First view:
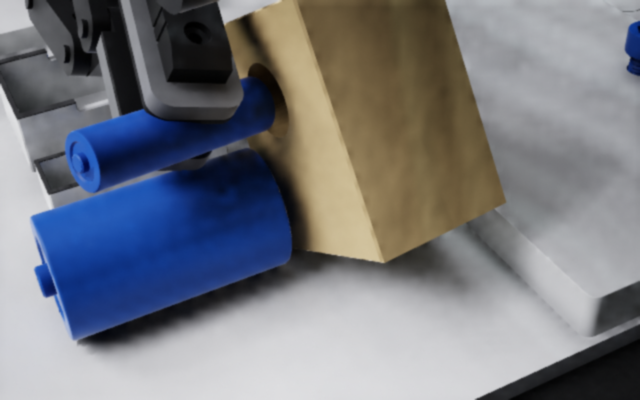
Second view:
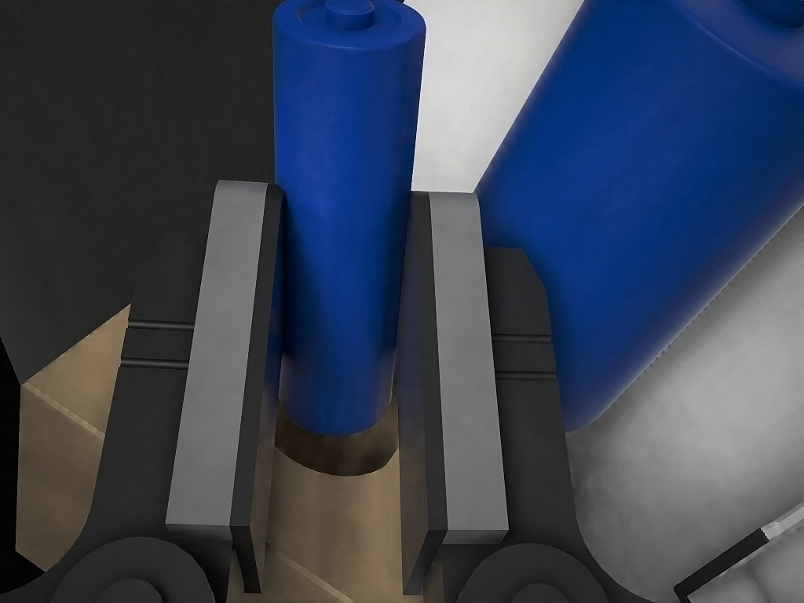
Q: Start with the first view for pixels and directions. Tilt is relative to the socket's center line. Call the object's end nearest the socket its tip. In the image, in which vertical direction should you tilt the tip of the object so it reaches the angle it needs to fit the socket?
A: Up
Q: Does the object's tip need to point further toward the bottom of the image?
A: No
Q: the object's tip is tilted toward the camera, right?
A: no
